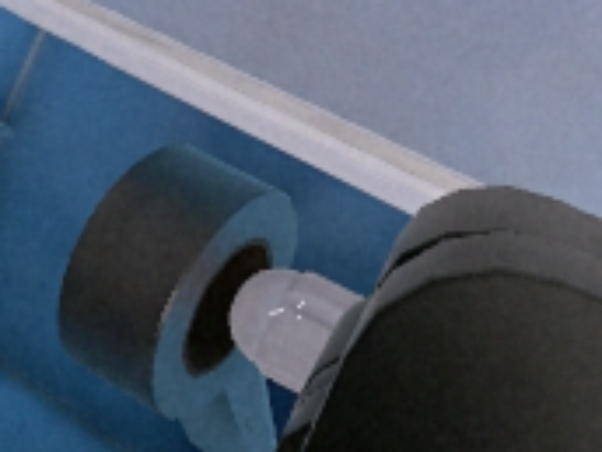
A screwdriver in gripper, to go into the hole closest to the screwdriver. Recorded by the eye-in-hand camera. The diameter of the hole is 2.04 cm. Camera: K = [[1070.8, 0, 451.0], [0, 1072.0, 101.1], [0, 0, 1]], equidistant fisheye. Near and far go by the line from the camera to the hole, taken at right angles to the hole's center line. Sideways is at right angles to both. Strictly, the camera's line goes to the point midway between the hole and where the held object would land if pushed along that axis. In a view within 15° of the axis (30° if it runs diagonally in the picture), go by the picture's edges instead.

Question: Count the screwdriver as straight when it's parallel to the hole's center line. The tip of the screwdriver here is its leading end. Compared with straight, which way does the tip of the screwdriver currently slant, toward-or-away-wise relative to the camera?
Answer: Toward the camera
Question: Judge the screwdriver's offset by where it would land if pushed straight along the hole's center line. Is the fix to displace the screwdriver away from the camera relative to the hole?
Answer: Yes
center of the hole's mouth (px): (229,308)
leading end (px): (237,297)
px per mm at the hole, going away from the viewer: 2.6
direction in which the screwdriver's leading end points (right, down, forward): [-0.90, -0.42, 0.11]
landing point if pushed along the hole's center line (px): (227,291)
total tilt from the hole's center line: 10°
